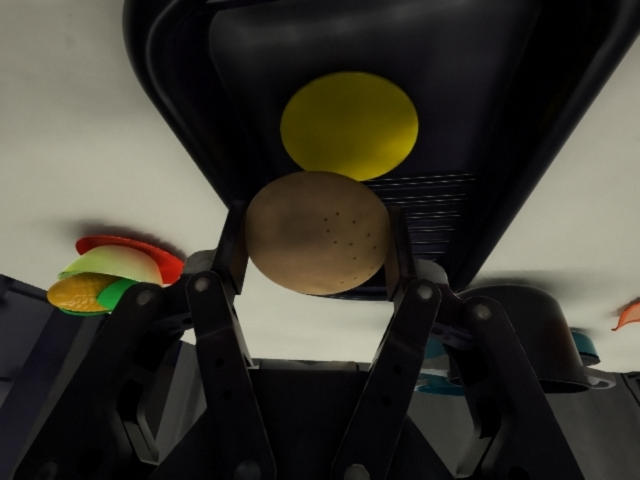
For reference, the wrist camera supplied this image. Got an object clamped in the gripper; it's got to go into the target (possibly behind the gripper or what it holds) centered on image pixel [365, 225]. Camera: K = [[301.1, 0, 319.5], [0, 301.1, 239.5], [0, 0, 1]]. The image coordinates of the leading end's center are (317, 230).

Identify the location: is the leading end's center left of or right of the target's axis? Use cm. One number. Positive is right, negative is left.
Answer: -2.5

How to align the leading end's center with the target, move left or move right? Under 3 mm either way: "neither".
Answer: right

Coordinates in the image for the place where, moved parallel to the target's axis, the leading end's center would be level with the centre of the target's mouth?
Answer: (320, 203)

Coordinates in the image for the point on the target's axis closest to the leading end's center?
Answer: (365, 251)

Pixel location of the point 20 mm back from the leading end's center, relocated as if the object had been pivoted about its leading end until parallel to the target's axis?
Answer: (314, 267)

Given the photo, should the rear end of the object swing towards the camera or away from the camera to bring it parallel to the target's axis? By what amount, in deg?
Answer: away, 15 deg

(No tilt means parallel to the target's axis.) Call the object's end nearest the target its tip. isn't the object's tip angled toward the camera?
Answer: no

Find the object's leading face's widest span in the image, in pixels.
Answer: 141 px

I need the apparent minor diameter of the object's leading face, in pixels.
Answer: 104 px

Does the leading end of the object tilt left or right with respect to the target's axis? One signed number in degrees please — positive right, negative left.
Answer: -2

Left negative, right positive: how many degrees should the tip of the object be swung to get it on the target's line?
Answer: 2°

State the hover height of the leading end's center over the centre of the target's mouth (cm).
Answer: 1.6 cm

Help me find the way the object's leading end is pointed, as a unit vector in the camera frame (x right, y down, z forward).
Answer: [0.04, -0.70, 0.71]

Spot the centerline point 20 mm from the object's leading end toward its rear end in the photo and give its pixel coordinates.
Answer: (315, 261)

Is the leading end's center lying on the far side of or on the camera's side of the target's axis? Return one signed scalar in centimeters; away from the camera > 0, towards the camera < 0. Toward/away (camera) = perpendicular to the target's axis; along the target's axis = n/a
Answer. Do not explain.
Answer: -1.9
